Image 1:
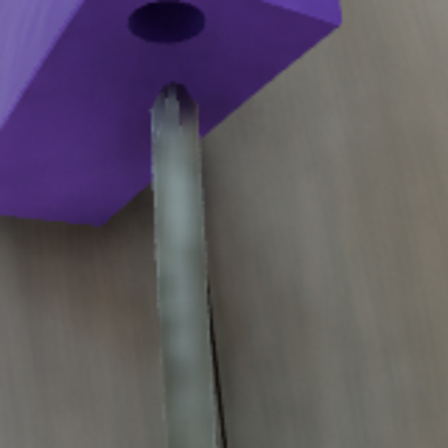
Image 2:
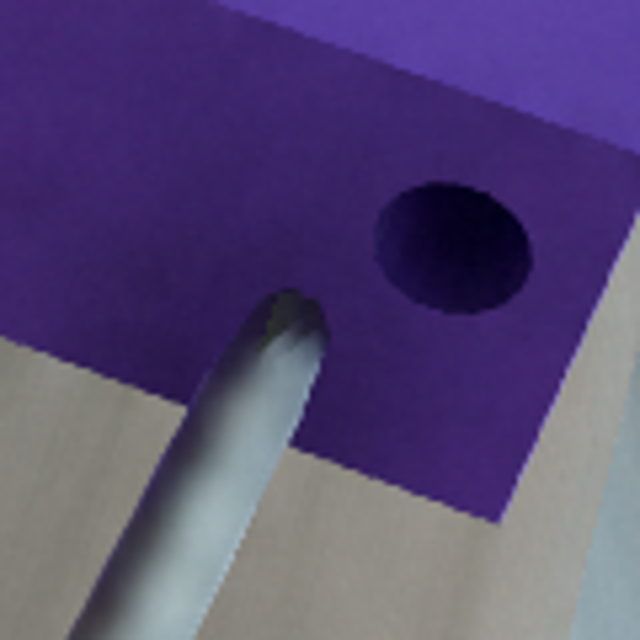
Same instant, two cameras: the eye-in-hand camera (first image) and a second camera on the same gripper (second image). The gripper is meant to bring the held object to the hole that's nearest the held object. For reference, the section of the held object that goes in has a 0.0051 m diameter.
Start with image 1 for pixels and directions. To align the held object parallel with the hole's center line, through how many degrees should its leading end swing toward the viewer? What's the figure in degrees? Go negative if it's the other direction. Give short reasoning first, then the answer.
If it were straight, the held object would be seen about 60° from end-on
It's seen about 64° from end-on
Its rear end leans 64 - 60 = 4° away from the viewer, so its leading end points toward the viewer
So: -4

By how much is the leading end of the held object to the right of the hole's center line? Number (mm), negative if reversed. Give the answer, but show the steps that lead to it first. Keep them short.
Leading end at (173, 83), hole at (166, 22)
Gap along the axis ≈ 3.4 mm
Pushed straight in, it lands at (172, 57)
Its miss has a component of 4.9 px to the right
Scale that way ≈ 9.18 px/mm
Offset = 4.9 / 9.18 = 0.5 mm
So: +0.5

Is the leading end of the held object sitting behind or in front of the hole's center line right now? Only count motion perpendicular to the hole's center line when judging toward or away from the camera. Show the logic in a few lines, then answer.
Image 1: leading end at (173, 83), hole at (166, 22)
Image 2: leading end at (301, 299), hole at (451, 249)
Let g be the gap along the axis, d the offset away from image 1's camera, and s the offset to the right in image 1
s ≈ 0.5 mm
In image 1 it looks 6.9 mm out along the axis: 0.82 g + 0.57 d = 6.9
In image 2 it looks -6.3 mm across the axis (right is positive): -0.9 d + 0.43 s = -6.3
Solving: g = 3.4 mm, d = 7.2 mm
So: behind
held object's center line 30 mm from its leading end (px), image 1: (184, 347)
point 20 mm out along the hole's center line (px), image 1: (171, 192)
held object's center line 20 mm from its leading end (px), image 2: (172, 552)
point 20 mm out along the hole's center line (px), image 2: (361, 496)
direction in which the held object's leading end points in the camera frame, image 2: [0.41, -0.61, 0.68]
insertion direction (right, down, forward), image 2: [0.35, -0.60, 0.72]
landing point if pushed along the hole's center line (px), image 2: (318, 261)

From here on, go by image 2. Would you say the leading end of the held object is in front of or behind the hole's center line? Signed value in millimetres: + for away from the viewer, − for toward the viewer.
+3.8
